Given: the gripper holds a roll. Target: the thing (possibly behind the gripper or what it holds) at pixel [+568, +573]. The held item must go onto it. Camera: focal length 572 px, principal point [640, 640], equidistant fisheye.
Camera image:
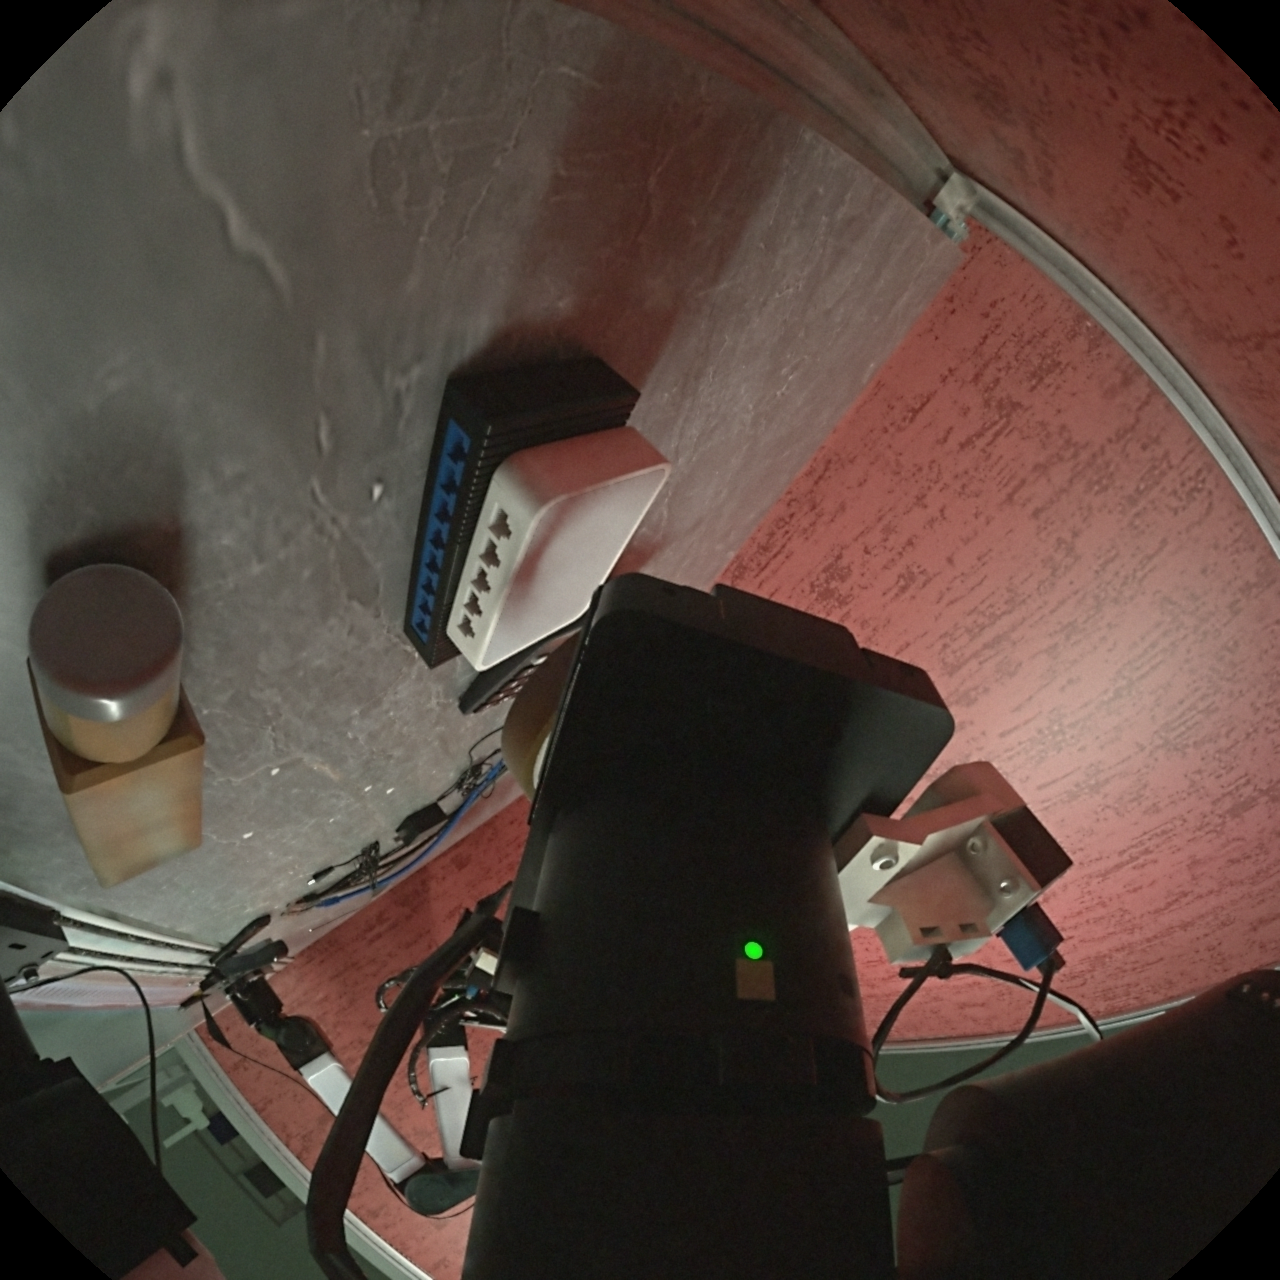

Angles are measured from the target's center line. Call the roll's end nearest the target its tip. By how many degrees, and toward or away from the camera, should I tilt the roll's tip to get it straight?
22 degrees, toward the camera.
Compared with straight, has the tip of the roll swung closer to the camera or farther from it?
farther
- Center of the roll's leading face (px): [610, 698]
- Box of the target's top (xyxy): [471, 458, 681, 678]
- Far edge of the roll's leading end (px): [647, 734]
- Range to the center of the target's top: 22.3 cm
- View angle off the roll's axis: 60°
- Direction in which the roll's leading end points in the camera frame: [-0.59, -0.61, 0.53]
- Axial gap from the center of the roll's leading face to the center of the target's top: 47.7 mm
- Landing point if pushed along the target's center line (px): [531, 605]
